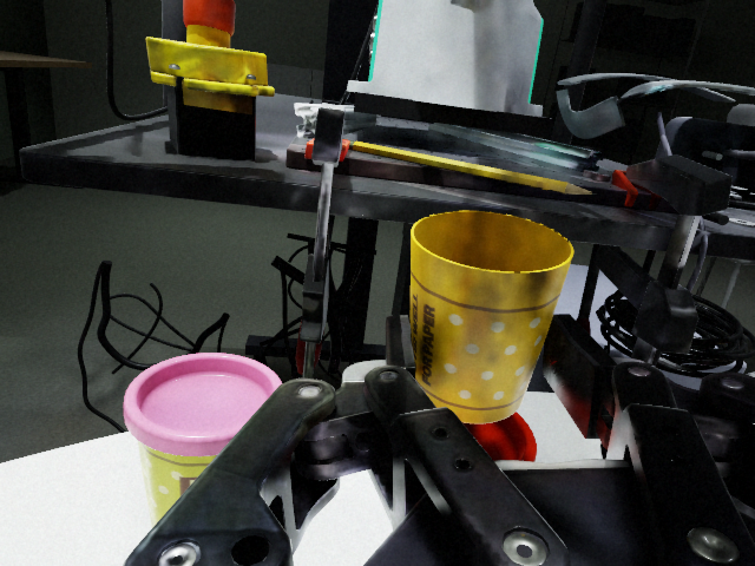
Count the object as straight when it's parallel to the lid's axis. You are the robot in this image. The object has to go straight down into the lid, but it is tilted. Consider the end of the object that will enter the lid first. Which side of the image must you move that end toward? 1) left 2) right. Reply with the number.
1
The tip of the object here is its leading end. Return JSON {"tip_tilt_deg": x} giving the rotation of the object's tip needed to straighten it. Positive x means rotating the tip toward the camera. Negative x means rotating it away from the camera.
{"tip_tilt_deg": 6.9}
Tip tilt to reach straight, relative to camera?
6.9° toward the camera.
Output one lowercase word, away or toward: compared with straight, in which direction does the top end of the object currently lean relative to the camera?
toward
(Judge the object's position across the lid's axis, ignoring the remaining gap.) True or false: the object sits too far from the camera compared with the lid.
True
